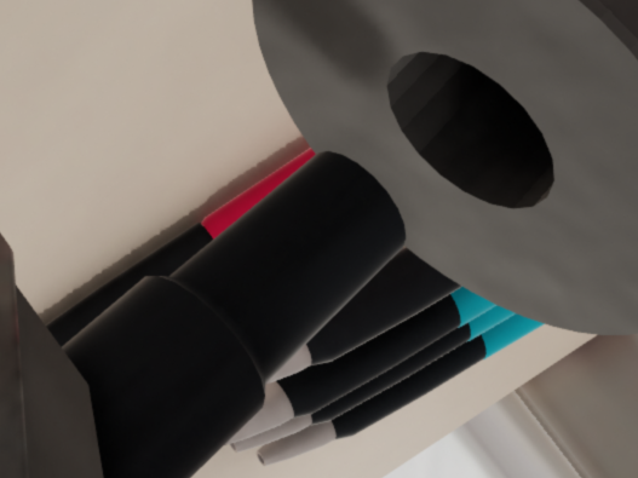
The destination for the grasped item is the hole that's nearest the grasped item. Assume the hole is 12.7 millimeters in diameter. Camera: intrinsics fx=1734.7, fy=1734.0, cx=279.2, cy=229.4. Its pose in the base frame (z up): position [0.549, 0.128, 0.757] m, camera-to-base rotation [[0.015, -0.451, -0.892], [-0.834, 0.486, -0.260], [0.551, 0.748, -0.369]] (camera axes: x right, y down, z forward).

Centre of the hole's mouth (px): (468, 132)
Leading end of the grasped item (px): (356, 203)
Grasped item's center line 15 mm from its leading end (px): (188, 355)
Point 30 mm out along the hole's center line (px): (160, 472)
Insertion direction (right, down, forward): [0.62, -0.66, 0.42]
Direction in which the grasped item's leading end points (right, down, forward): [0.68, -0.60, 0.43]
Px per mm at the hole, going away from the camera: 8.4

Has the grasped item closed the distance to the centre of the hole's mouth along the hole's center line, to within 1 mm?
No
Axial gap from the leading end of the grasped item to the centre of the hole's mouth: 8.1 mm
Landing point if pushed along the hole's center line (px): (433, 120)

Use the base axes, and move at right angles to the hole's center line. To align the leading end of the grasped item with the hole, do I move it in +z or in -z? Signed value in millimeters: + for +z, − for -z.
2.4

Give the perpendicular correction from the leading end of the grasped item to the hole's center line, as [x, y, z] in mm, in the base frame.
[1.2, -0.9, 2.4]

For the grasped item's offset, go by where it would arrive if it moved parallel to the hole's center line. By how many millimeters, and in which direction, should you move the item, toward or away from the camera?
1.8 mm toward the camera

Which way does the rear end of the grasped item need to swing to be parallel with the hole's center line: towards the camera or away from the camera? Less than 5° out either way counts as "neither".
neither

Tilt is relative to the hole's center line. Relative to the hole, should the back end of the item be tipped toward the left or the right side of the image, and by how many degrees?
Toward the right side, 4.5 degrees

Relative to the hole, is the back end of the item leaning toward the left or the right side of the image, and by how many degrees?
Toward the left side, 4.5 degrees

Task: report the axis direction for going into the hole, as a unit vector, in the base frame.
[-0.07, -0.95, -0.31]
